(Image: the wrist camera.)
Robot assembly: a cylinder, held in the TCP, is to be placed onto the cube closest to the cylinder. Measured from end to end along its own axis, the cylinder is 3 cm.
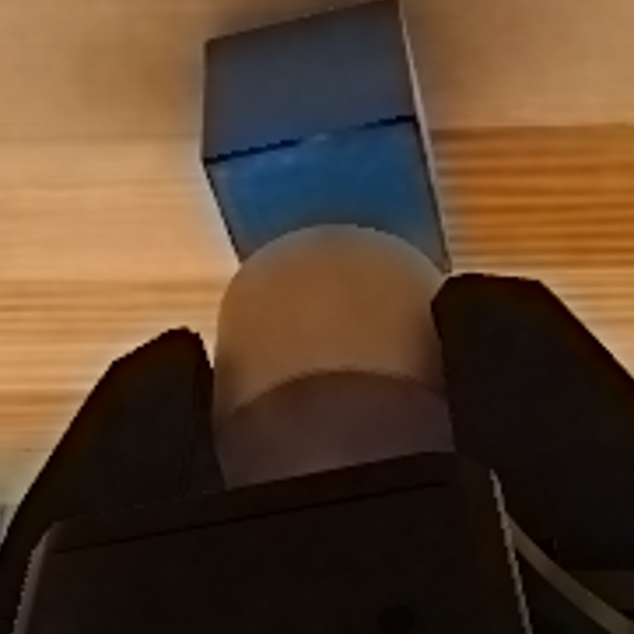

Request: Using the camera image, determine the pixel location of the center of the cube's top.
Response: (331, 221)
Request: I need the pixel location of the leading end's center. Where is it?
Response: (336, 327)
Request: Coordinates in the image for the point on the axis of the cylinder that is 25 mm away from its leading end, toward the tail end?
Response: (343, 453)
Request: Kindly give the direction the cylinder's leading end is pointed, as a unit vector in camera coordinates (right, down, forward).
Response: [0.07, -0.49, 0.87]
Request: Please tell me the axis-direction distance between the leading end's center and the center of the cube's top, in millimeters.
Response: 23 mm
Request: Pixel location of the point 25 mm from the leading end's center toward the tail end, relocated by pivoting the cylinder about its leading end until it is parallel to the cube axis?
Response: (346, 494)
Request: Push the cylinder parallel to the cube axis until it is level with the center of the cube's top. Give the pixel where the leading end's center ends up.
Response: (328, 201)
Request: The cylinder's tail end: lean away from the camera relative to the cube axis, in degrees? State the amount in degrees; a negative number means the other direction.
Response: -14.4
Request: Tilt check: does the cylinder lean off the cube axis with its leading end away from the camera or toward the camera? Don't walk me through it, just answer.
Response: Away
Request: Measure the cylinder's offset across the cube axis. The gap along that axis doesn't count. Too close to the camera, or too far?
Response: Too close.
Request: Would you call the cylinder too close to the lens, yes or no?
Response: Yes
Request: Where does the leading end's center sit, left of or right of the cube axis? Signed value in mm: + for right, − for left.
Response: 0
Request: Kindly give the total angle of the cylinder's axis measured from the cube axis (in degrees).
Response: 14.4°
